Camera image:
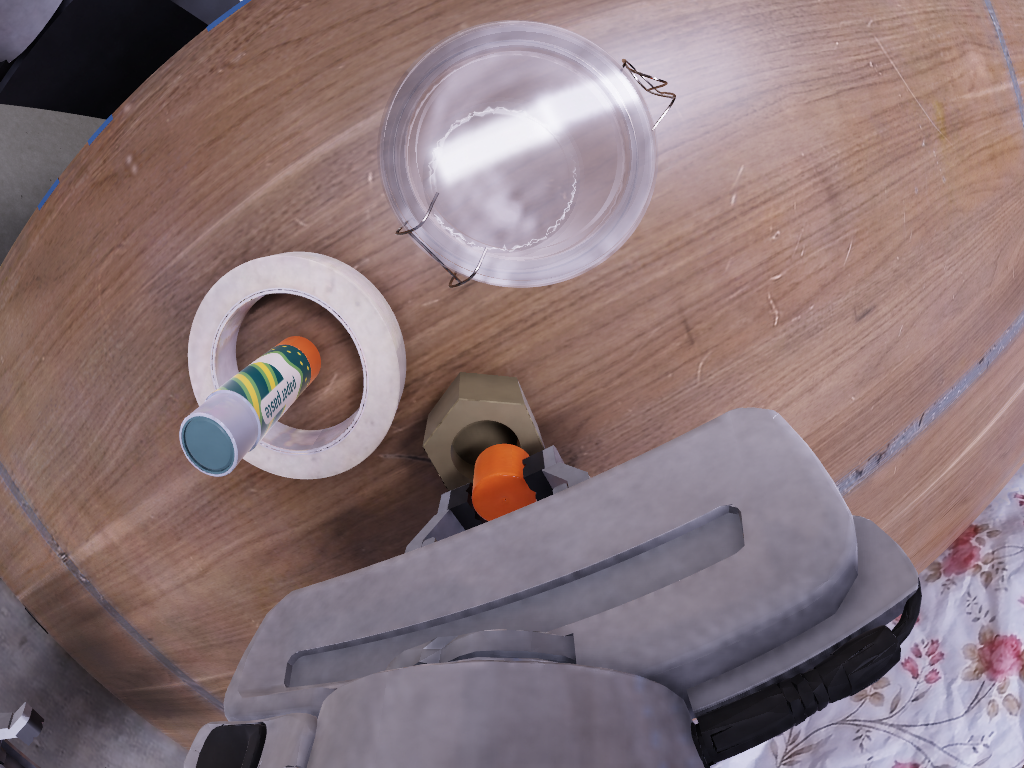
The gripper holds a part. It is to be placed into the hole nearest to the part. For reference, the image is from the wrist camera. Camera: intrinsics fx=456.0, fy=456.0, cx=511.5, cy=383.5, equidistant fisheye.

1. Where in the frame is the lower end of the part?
[504, 469]
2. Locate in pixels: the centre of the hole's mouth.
[485, 452]
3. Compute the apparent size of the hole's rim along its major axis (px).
70 px
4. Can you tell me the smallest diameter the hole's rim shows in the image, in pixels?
61 px
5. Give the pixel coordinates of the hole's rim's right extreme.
[520, 448]
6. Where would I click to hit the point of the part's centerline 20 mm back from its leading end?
[504, 494]
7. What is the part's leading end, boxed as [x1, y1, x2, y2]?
[474, 443, 533, 493]
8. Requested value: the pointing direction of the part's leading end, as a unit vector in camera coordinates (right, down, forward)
[-0.02, -0.37, 0.93]
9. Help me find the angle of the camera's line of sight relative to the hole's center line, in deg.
29°
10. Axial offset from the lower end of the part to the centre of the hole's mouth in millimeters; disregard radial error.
6.8 mm
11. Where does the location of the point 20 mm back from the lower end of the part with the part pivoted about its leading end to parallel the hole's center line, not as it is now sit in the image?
[507, 493]
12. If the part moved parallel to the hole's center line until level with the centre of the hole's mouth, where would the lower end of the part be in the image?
[503, 461]
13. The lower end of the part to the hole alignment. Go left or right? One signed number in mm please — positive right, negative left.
-7.3
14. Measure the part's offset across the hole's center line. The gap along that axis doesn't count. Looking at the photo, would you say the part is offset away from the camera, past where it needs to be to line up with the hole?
Yes
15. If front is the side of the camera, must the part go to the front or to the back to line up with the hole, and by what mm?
To the front, 6.0 mm.
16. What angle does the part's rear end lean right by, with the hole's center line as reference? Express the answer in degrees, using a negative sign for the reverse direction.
-4
